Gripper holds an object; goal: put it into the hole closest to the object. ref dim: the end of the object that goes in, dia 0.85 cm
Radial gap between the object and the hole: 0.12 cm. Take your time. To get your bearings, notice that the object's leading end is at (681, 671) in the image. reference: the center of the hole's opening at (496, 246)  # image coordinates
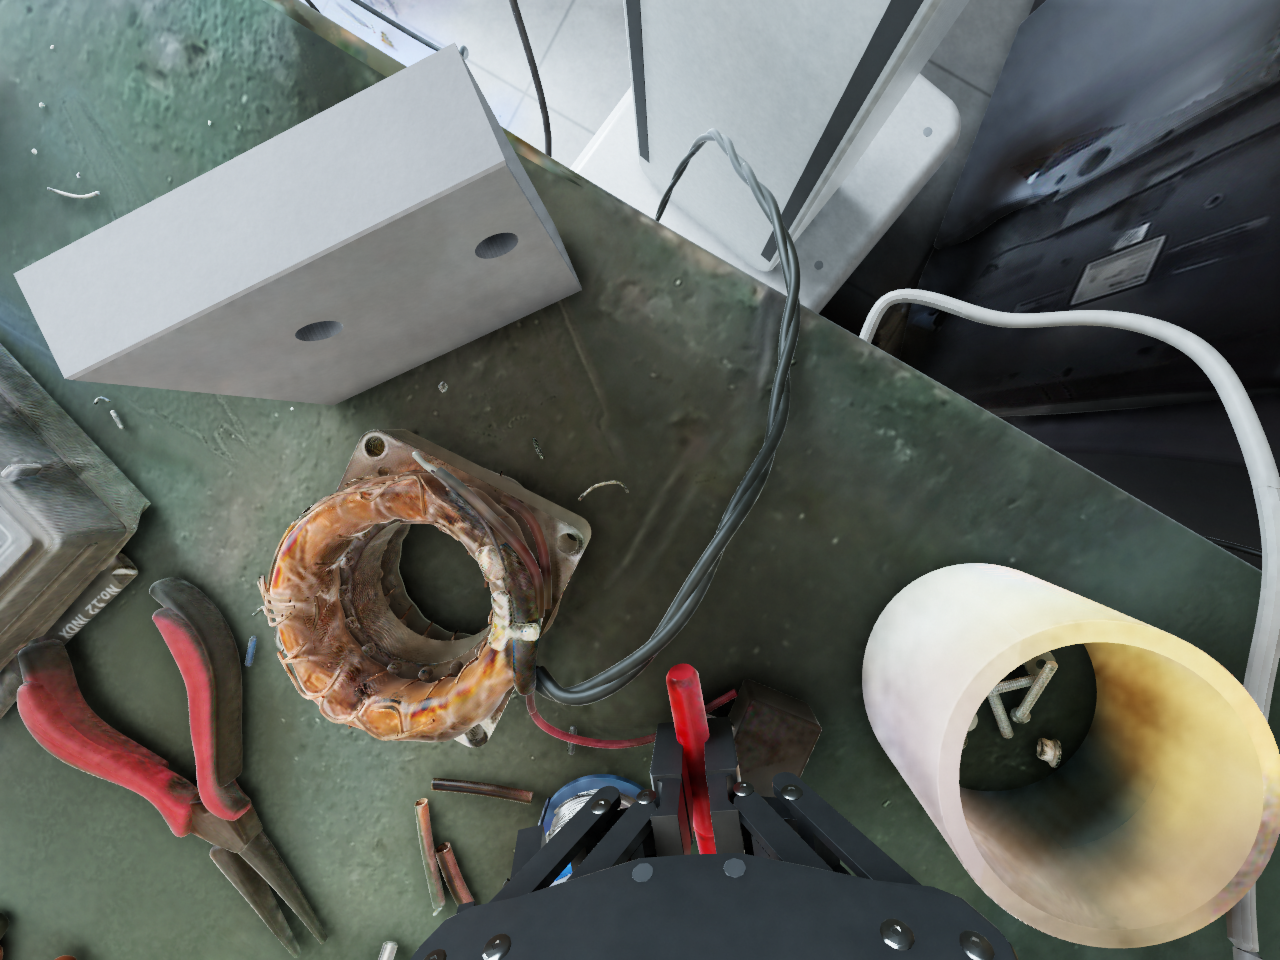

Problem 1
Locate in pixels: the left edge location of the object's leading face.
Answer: (664, 675)
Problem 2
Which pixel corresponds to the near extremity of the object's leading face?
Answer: (684, 681)
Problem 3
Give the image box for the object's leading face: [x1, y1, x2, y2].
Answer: [664, 661, 697, 682]
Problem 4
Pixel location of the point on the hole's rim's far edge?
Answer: (501, 255)
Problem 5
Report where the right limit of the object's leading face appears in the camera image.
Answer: (697, 666)
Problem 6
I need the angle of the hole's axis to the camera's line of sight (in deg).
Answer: 65 deg
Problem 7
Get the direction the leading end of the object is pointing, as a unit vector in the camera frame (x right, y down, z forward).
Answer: [-0.19, -0.95, -0.24]
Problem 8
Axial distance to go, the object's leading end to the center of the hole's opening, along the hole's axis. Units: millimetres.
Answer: 112.2 mm
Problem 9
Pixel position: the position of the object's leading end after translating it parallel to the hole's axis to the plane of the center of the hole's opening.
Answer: (496, 245)
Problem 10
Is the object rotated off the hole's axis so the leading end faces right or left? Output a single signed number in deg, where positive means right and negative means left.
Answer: 11
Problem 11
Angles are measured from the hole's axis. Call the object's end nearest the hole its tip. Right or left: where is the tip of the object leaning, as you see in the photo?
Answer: right
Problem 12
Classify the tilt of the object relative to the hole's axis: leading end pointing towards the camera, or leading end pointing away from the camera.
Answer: Towards
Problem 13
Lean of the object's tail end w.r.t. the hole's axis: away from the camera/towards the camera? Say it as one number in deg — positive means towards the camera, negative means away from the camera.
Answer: -12
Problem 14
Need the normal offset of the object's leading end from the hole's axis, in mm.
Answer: 0.1 mm
